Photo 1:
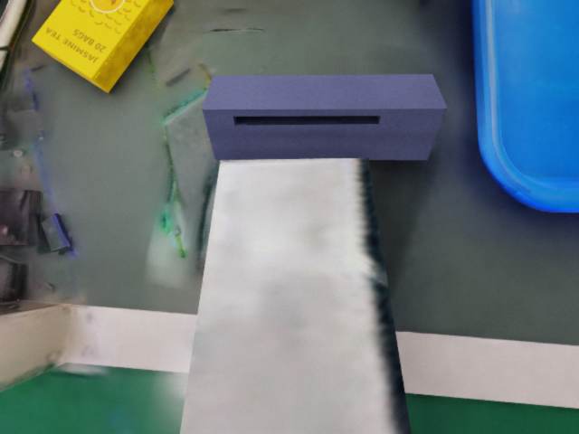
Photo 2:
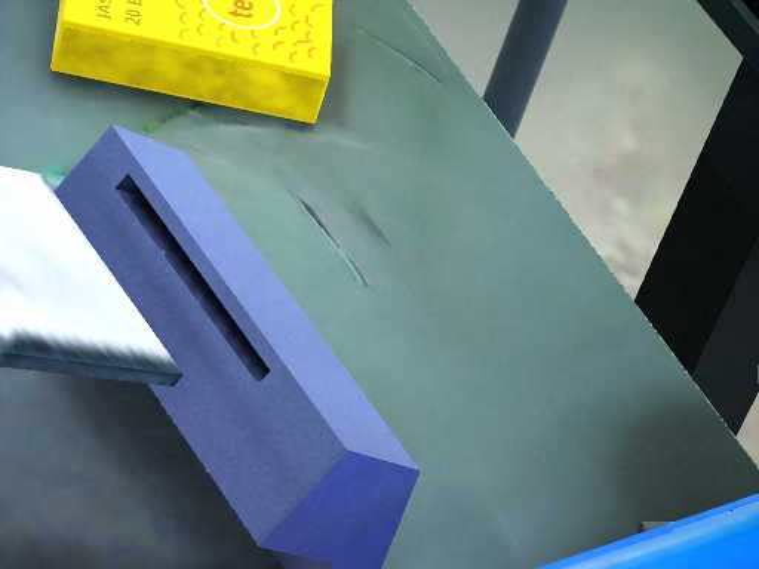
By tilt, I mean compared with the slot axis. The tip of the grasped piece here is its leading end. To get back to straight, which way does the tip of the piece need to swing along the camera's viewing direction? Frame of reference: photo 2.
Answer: Away from the camera
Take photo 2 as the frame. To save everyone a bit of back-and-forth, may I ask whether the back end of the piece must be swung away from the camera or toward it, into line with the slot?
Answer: Toward
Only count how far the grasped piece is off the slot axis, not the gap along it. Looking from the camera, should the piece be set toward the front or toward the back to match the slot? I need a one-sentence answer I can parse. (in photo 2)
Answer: It should be set toward the front.
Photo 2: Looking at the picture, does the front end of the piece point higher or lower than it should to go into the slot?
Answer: higher
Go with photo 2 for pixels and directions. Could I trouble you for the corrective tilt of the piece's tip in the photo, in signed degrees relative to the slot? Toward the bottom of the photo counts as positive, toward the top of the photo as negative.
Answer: +7°
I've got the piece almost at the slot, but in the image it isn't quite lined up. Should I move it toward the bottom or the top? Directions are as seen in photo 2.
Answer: top
